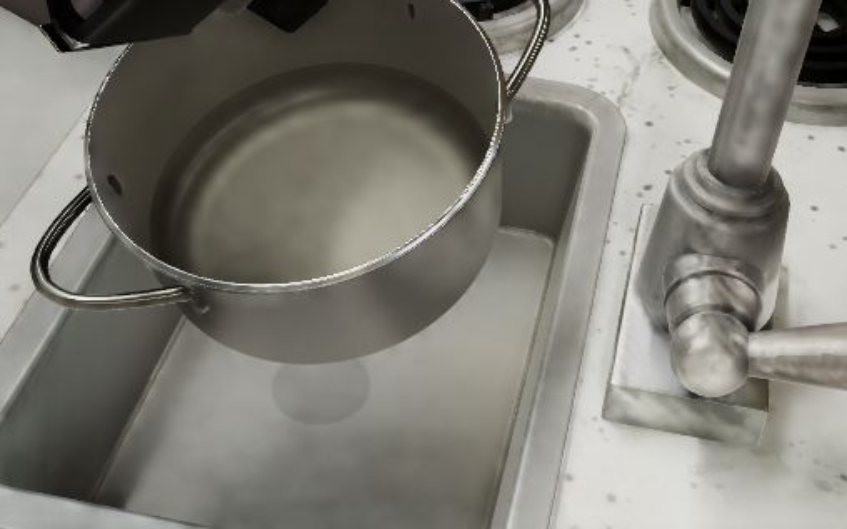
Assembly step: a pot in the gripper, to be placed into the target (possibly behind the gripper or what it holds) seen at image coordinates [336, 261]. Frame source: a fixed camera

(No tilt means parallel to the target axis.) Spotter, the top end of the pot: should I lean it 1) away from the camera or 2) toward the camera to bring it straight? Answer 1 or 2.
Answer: 1
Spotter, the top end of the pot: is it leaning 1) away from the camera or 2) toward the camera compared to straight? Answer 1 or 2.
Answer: 2
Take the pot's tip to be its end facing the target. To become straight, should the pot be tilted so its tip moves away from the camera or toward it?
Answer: It should be tilted so its tip moves toward the camera.
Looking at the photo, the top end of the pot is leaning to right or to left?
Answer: left
